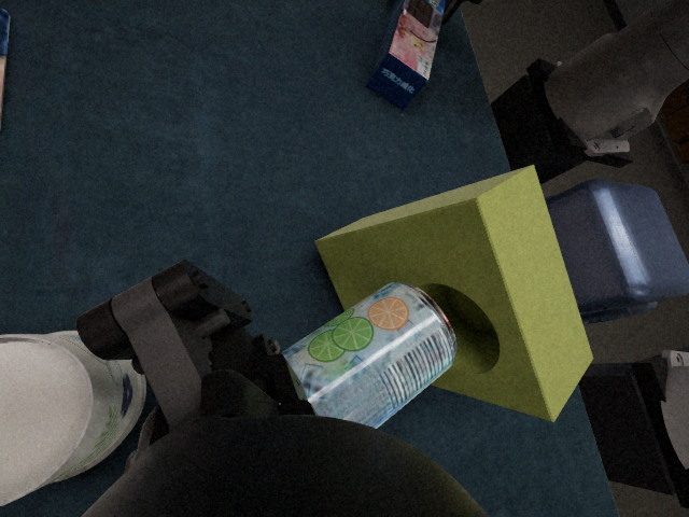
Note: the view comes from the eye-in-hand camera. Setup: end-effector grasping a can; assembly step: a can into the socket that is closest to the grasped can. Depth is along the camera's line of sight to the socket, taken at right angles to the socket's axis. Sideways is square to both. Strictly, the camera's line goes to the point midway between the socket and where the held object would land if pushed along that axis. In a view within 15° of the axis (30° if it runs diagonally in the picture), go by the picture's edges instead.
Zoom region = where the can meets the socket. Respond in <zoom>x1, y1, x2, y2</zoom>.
<zoom>250, 160, 580, 490</zoom>
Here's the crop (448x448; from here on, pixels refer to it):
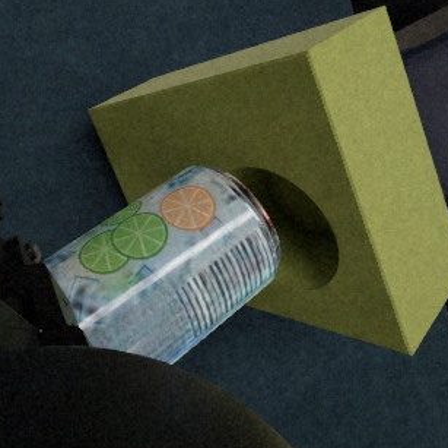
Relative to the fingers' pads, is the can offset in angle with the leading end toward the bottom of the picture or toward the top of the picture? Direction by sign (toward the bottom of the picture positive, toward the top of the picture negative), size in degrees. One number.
0
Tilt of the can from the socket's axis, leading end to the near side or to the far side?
Near side
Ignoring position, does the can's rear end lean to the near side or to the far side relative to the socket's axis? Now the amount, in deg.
11 degrees to the far side
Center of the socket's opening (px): [271, 229]
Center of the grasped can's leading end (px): [234, 217]
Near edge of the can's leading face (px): [255, 195]
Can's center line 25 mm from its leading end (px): [188, 250]
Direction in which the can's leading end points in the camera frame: [0.81, -0.47, 0.35]
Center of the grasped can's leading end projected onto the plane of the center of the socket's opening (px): [246, 207]
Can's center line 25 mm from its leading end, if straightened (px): [194, 249]
